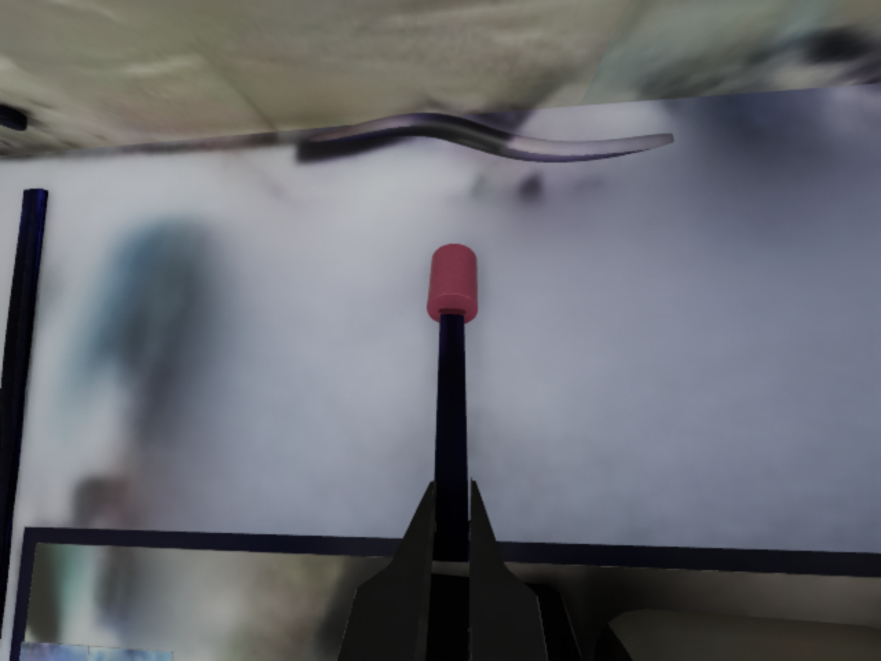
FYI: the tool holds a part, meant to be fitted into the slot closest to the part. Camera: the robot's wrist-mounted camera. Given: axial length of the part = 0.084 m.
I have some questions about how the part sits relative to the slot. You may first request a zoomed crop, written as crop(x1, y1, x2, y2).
crop(410, 280, 550, 420)
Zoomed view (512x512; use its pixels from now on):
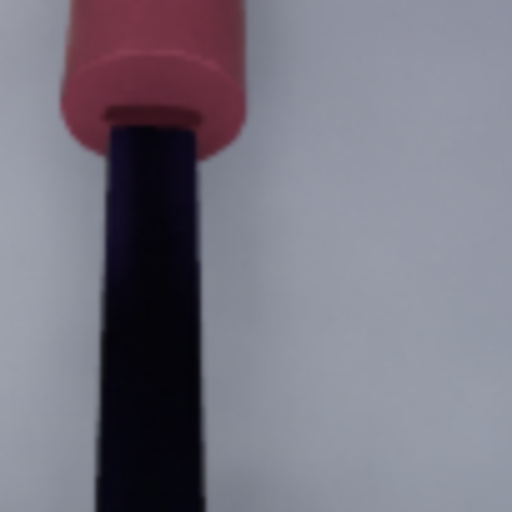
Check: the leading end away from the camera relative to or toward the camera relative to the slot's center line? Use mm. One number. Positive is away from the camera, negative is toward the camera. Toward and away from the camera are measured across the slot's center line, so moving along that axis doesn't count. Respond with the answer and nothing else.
-2.8
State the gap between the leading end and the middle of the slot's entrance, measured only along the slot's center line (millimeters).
4.6
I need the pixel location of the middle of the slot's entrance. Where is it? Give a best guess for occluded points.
(153, 114)
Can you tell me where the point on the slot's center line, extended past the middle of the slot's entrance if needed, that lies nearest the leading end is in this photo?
(151, 144)
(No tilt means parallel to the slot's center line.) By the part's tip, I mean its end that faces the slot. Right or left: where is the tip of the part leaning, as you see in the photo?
left
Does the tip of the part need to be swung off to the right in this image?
Yes.
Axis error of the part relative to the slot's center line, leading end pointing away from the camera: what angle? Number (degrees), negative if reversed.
1
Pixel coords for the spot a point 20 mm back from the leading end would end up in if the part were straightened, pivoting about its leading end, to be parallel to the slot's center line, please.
(146, 278)
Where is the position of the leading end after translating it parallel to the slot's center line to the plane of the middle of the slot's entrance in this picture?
(154, 99)
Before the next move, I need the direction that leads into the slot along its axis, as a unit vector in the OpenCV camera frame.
[0.05, -0.82, 0.57]
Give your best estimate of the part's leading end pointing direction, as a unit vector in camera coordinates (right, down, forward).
[0.02, -0.81, 0.58]
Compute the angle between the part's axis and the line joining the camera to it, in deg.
52
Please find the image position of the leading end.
(152, 130)
